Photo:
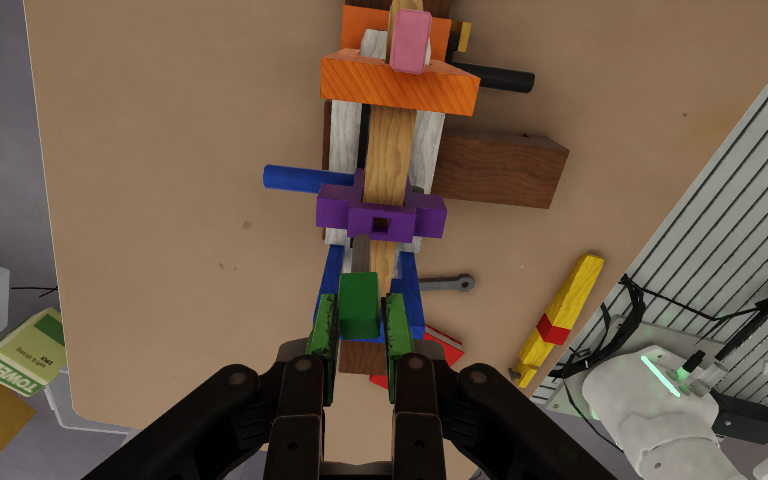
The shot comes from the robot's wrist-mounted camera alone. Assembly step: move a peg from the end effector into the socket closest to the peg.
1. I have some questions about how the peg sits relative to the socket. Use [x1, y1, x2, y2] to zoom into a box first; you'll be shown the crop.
[320, 190, 430, 300]
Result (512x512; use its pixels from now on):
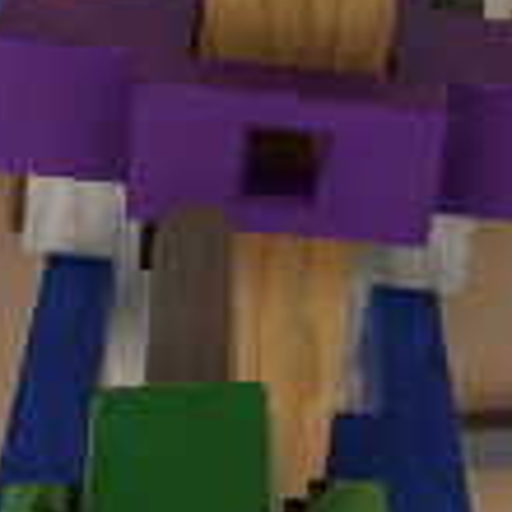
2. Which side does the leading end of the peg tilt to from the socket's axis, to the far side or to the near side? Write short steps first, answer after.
Leading end at (198, 221)
30 mm back along its center line: (188, 446)
If it were straight, that would be at (185, 381)
The difference has a component of 70.9 px to the far side
At about 9.05 px/mm, that's 70.9 / 9.05 = 7.8 mm
Its tail end leans asin(7.8 / 30) = 15° that way, so its leading end points to the near side
Answer: near side
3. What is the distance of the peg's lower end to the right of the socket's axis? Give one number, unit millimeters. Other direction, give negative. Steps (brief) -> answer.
Leading end at (198, 221), socket at (284, 167)
Gap along the axis ≈ 18.8 mm
Pushed straight in, it lands at (205, 143)
Its miss has a component of 80.4 px left
Scale that way ≈ 8.72 px/mm
Offset = 80.4 / 8.72 = 9.2 mm
Answer: -9.2
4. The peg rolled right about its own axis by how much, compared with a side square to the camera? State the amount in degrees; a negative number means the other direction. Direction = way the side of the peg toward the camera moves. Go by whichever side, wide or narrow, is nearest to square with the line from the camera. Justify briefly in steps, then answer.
Across its leading end, its midline runs from (170, 223) to (226, 220)
Square to the camera, that would run from (170, 220) to (226, 223)
So it's rolled about 8° left
Answer: -8
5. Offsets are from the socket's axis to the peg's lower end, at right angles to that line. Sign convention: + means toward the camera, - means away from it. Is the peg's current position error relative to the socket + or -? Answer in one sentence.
The error is +.
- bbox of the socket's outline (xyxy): [240, 127, 330, 206]
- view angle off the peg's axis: 44°
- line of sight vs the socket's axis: 27°
